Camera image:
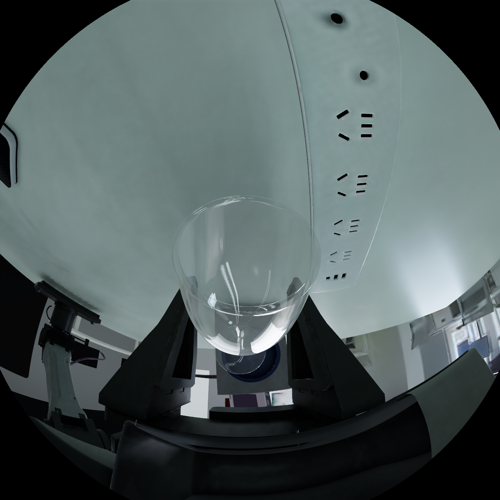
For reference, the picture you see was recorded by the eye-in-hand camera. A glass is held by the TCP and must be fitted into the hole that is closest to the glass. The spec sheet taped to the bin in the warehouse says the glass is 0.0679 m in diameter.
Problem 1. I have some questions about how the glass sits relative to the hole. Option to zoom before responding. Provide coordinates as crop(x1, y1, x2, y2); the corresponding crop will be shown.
crop(130, 220, 310, 400)
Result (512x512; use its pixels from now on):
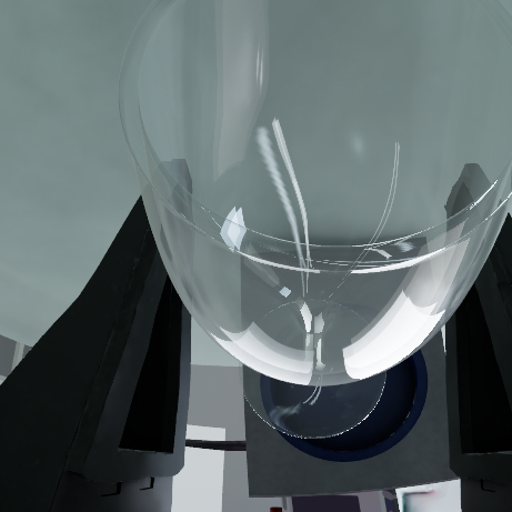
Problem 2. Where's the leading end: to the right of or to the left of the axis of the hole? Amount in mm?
14.0 mm left
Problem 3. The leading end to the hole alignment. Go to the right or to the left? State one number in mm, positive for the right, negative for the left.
14.0
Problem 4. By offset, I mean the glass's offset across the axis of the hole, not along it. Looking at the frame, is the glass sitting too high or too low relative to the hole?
Too high
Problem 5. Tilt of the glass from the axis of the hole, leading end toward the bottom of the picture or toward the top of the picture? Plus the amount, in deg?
1° down
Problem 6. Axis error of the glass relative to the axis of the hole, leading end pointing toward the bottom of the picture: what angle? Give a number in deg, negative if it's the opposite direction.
1
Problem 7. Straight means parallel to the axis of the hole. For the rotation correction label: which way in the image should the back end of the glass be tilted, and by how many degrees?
Left, 6°
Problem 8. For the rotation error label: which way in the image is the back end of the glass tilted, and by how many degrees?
Right, 6°
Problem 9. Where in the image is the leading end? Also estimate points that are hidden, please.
(312, 368)
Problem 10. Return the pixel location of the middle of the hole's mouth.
(343, 381)
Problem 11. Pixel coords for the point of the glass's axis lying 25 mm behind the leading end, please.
(313, 359)
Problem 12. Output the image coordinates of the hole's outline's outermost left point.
(270, 380)
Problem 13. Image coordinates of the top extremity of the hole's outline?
(343, 312)
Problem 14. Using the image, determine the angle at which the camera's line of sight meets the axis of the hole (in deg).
7
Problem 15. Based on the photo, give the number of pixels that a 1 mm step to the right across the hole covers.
2.2
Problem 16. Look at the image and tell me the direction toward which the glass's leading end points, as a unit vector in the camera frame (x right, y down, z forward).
[-0.06, 0.63, 0.78]
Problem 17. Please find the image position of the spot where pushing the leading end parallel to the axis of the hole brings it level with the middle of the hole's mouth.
(313, 369)
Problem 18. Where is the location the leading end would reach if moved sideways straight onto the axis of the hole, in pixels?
(343, 380)
